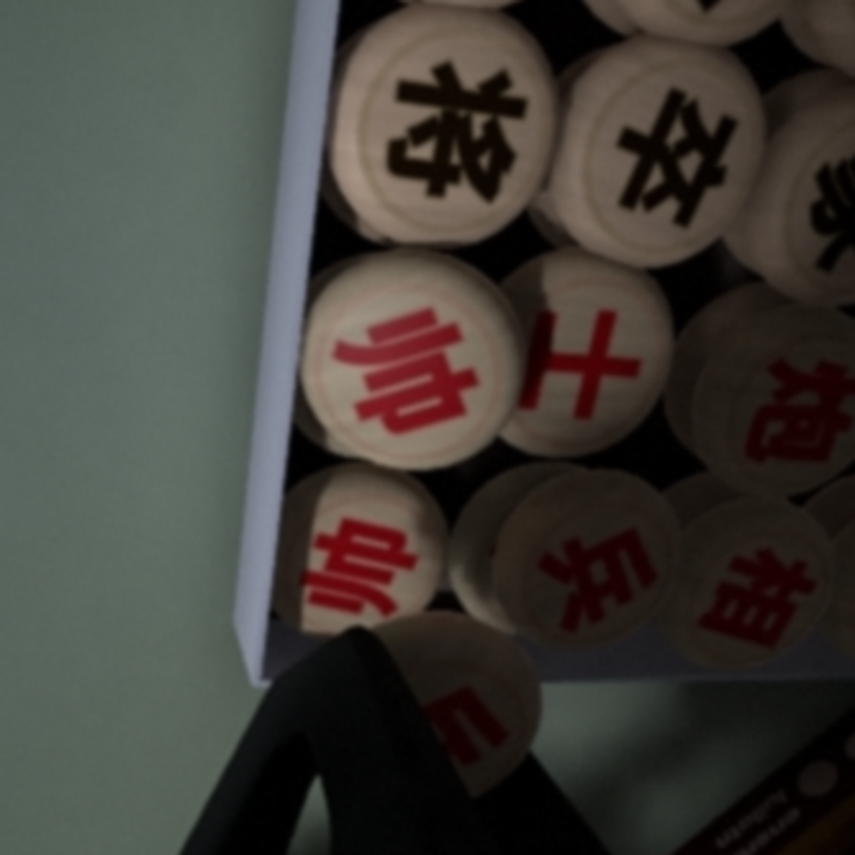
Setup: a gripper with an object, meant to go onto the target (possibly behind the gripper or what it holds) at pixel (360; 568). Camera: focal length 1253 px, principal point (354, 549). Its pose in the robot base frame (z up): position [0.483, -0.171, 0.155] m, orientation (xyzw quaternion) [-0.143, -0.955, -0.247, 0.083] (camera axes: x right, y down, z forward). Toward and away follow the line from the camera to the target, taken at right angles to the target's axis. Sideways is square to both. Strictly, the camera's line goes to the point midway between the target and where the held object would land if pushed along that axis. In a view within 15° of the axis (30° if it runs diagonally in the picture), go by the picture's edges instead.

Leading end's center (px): (420, 690)
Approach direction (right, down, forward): [-0.23, -0.45, 0.86]
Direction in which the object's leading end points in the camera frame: [-0.11, -0.56, 0.82]
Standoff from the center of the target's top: 27 mm
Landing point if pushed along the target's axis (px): (366, 582)
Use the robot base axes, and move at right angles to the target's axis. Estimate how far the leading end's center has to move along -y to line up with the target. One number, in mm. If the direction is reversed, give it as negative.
+2
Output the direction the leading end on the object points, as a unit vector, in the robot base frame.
[-0.14, -0.09, -0.99]
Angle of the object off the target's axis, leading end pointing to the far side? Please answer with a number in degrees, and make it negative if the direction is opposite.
-4
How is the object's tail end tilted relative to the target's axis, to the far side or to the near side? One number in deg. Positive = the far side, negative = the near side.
+4
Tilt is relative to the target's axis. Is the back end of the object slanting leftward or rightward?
It slants leftward.
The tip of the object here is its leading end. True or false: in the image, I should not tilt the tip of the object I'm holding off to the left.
False
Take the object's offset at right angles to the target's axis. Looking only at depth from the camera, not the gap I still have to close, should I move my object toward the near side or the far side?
Toward the near side.
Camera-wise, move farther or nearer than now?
Nearer
